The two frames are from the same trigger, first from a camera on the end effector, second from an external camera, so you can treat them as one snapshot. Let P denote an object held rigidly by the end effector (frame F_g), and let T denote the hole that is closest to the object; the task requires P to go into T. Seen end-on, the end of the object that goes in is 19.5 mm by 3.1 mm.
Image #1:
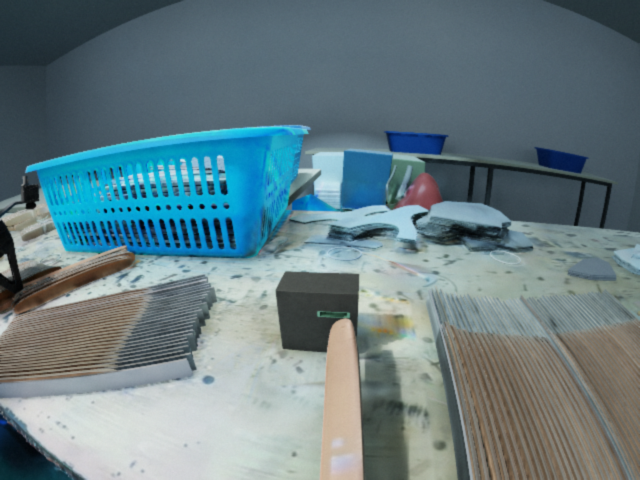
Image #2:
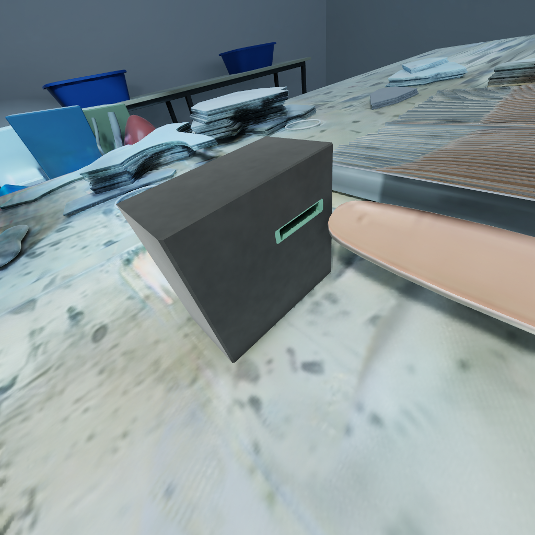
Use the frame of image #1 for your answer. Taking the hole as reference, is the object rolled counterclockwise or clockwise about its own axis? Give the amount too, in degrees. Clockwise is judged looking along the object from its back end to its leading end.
Counterclockwise, 22 degrees
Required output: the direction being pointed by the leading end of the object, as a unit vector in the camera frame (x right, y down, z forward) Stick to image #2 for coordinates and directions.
[-0.75, -0.41, 0.52]
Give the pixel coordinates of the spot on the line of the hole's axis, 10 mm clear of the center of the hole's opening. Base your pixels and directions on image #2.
[325, 229]
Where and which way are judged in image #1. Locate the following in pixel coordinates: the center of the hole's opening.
[333, 314]
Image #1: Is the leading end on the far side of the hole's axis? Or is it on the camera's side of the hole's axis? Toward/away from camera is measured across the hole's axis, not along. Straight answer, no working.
Camera's side
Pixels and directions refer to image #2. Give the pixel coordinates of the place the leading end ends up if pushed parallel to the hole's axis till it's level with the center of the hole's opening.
[313, 209]
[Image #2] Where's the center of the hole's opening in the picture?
[300, 220]
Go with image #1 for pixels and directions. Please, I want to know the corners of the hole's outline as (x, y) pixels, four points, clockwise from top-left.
[319, 311], [347, 313], [347, 317], [320, 316]
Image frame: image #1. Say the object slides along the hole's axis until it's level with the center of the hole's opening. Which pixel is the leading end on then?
[342, 314]
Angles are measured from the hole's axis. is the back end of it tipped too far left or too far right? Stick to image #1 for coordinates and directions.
right
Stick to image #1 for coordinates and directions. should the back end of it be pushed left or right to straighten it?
left
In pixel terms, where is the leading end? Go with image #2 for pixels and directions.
[332, 216]
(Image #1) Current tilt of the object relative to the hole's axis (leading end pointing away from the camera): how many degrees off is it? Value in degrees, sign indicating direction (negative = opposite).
-4
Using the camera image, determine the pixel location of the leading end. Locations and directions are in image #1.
[341, 320]
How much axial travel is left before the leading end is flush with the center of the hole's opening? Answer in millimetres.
8.1 mm
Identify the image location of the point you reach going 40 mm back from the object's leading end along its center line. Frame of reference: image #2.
[479, 264]
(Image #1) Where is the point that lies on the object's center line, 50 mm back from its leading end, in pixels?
[342, 373]
